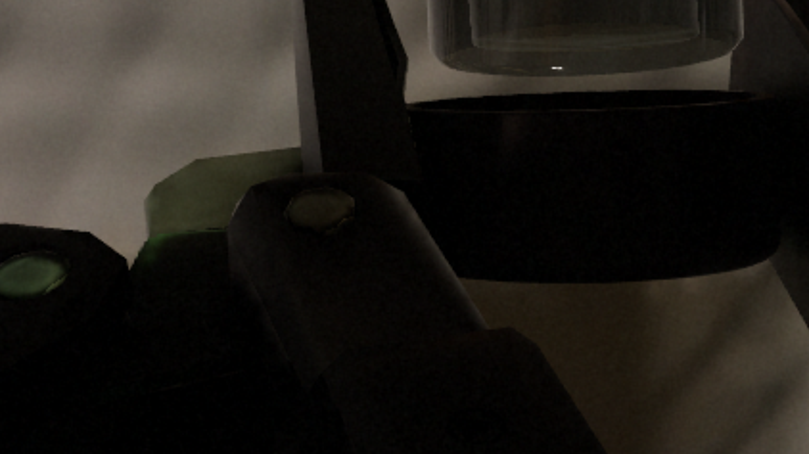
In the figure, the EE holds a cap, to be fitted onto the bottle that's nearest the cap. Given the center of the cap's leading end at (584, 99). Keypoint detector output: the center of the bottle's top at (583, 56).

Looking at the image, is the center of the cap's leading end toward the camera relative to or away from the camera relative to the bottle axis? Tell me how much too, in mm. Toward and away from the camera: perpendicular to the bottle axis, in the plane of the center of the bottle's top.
away, 0.7 mm
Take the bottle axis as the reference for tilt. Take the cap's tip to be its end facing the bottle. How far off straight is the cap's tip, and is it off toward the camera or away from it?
5.9°, away from the camera
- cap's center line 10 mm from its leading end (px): (588, 224)
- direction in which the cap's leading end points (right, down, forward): [-0.04, -1.00, 0.01]
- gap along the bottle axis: 3.6 mm
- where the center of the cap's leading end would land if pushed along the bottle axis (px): (582, 54)
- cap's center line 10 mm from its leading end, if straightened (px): (588, 222)
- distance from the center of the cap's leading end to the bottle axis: 0.7 mm
